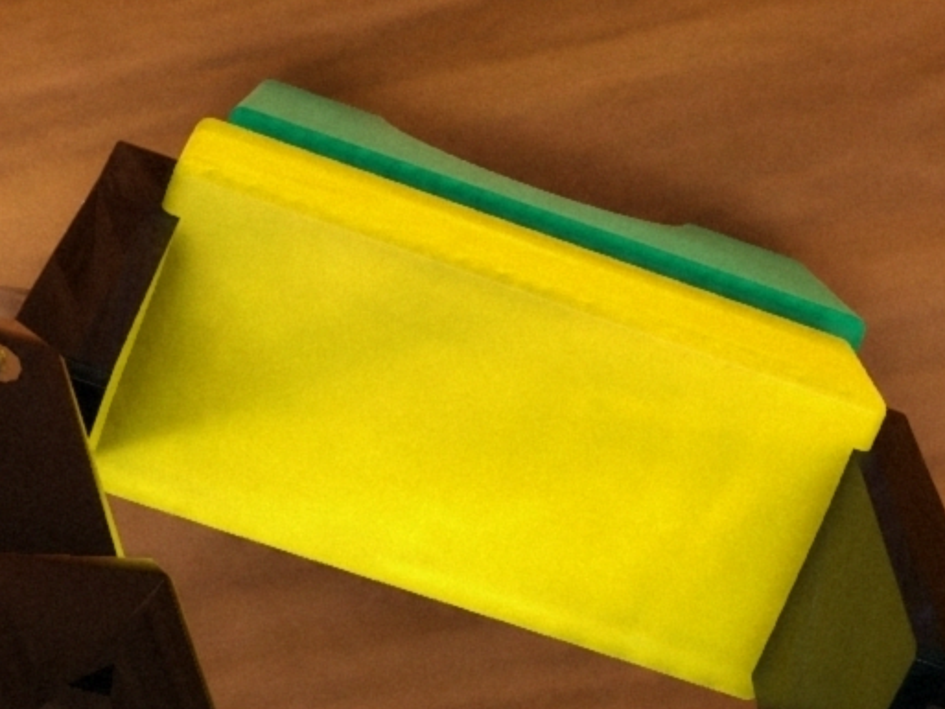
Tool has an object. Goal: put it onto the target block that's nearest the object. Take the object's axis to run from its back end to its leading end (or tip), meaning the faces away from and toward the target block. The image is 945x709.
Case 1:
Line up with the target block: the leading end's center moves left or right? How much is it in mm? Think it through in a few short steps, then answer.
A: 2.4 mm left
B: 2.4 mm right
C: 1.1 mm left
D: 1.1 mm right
Leading end at [475, 373], target block at [500, 365]
Gap along the axis ≈ 3.5 mm
Pushed straight on, it lands at [474, 364]
Its miss has a component of 26.3 px left
Scale that way ≈ 11.09 px/mm
Offset = 26.3 / 11.09 = 2.4 mm
So: B

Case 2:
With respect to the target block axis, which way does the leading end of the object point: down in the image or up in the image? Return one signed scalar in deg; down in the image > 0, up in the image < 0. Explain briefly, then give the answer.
Leading end at [475, 373]
10 mm back along its center line: [478, 420]
If it were straight, that would be at [477, 404]
The difference has a component of 17.0 px down in the image
At about 11.89 px/mm, that's 17.0 / 11.89 = 1.4 mm
Its back end leans asin(1.4 / 10) = 8° that way, so its leading end points up in the image
So: -8

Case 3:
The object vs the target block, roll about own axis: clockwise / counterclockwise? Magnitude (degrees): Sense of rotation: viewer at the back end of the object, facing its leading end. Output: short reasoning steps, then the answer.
Across its leading end, its midline runs from [148, 262] to [789, 481]
Matched to the target block, that would run from [146, 267] to [792, 475]
So it's rolled about 1° clockwise
So: Clockwise, 1°

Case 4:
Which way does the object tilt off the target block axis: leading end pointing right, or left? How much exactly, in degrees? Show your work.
Leading end at [475, 373]
10 mm back along its center line: [478, 420]
If it were straight, that would be at [477, 404]
The difference has a component of 1.1 px right
At about 12.1 px/mm, that's 1.1 / 12.1 = 0.1 mm
Its back end leans asin(0.1 / 10) = 1° that way, so its leading end points left
So: Left, 1°
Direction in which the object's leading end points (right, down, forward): [-0.03, -0.22, 0.98]
